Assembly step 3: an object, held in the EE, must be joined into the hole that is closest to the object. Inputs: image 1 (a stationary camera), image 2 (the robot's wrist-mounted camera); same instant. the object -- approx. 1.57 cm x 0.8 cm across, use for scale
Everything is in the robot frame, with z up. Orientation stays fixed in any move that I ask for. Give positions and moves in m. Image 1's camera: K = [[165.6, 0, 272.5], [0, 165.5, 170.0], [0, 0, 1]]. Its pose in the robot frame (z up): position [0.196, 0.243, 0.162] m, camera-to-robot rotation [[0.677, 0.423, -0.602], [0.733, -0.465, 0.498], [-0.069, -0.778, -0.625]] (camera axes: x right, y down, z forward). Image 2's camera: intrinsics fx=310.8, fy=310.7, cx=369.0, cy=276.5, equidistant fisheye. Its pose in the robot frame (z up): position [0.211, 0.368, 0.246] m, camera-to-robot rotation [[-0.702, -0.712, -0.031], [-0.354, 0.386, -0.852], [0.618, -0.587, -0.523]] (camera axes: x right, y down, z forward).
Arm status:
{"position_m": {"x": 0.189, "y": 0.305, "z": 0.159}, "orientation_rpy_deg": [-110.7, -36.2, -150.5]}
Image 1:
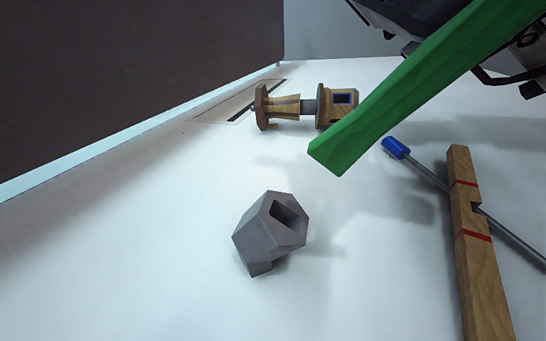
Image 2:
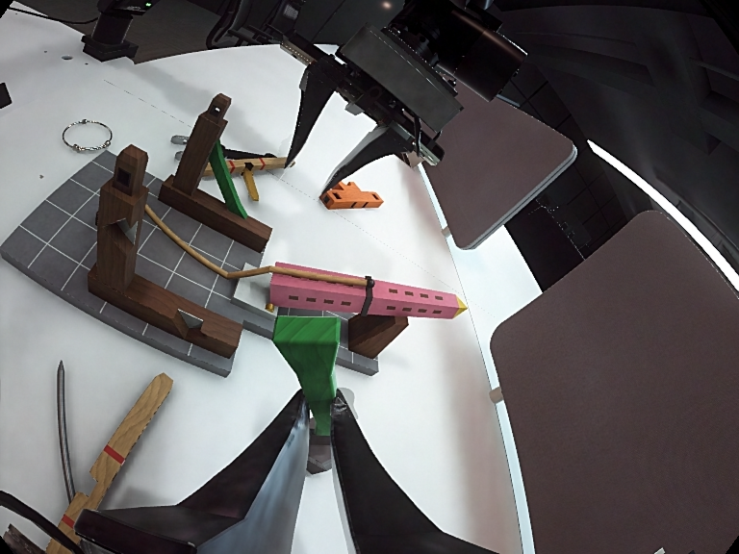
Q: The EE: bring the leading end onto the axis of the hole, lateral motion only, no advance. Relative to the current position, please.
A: {"x": 0.007, "y": 0.000, "z": -0.004}
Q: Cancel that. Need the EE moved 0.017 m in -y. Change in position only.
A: {"x": 0.000, "y": -0.017, "z": 0.000}
